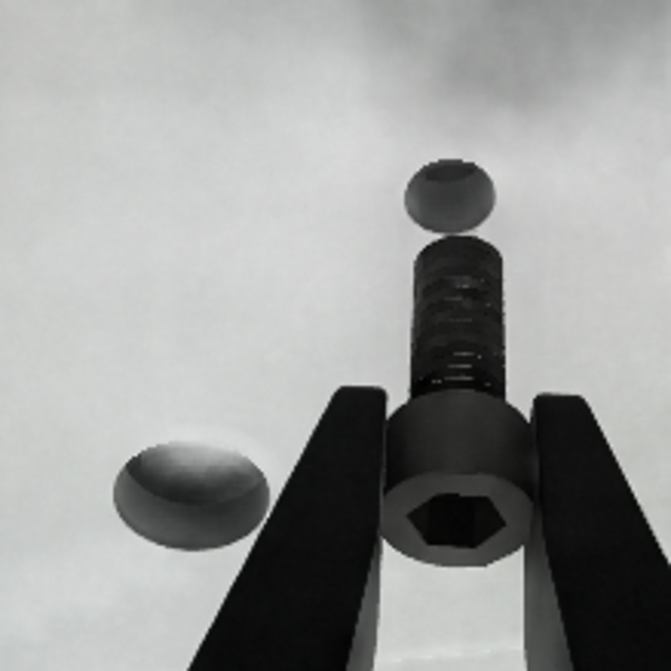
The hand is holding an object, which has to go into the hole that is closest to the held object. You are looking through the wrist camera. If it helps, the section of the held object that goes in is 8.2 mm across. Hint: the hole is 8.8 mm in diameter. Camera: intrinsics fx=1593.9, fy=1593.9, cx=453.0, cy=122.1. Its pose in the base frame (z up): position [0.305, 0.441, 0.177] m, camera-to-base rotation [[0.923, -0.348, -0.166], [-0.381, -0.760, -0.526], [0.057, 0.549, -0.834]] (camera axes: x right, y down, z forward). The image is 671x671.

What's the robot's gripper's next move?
Tilt the object's tail end 4° to the right and 6° nearer to the camera, pivoting on its leading end. Shift the object 2 mm further from the camera. Then slide it straight in.

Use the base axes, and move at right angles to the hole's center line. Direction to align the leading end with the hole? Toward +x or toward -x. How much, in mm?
-x, 1 mm

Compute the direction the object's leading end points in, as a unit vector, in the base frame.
[0.10, 0.08, -0.99]

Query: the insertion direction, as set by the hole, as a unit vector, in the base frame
[0.00, 0.00, -1.00]

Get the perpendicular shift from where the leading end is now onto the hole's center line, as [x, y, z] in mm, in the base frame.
[-0.8, -1.8, 0.0]
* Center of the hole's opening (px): (450, 198)
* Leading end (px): (458, 263)
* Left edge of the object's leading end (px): (413, 265)
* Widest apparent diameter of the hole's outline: 90 px
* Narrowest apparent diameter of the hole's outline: 72 px
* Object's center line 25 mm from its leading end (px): (456, 485)
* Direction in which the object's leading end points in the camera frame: [0.01, -0.64, 0.77]
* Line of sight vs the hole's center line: 36°
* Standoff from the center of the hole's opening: 13 mm
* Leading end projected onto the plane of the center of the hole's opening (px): (450, 181)
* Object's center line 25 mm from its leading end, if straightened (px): (477, 462)
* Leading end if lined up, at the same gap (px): (458, 280)
